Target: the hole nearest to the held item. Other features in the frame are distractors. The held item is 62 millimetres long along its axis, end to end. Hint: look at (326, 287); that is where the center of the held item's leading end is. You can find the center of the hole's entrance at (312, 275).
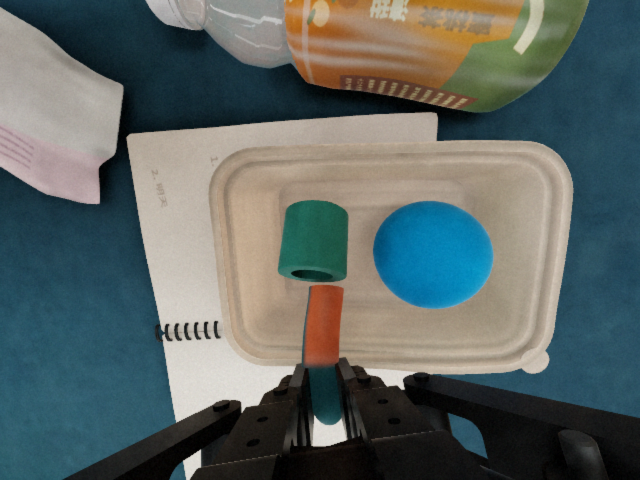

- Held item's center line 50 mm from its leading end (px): (321, 394)
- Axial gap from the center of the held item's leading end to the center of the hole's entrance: 3 mm
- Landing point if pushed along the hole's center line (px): (326, 281)
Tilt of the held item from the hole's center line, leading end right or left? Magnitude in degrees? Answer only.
Left, 1°
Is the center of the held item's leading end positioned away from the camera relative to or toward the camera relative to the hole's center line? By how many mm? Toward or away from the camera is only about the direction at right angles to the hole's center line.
Can't tell exactly from this view: somewhere between 9 mm away and 19 mm away. I'd look again from closer, or from another side.
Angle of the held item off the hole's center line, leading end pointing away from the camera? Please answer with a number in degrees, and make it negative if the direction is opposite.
-1
